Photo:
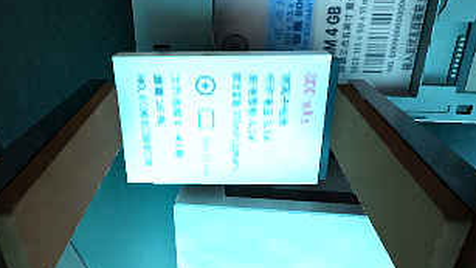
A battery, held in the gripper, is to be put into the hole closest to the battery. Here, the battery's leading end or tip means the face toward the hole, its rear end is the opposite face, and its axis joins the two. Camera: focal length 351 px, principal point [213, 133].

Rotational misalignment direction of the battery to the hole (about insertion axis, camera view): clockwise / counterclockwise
counterclockwise

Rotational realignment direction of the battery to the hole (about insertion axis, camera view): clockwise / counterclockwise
clockwise
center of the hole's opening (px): [323, 196]
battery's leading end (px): [224, 179]
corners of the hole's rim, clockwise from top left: [224, 185], [425, 196], [434, 209], [222, 196]
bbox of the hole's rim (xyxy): [222, 185, 434, 209]
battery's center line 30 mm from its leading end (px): [224, 66]
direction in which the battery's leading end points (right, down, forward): [0.02, 0.92, 0.38]
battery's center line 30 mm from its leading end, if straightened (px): [224, 66]
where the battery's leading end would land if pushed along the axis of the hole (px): [224, 192]
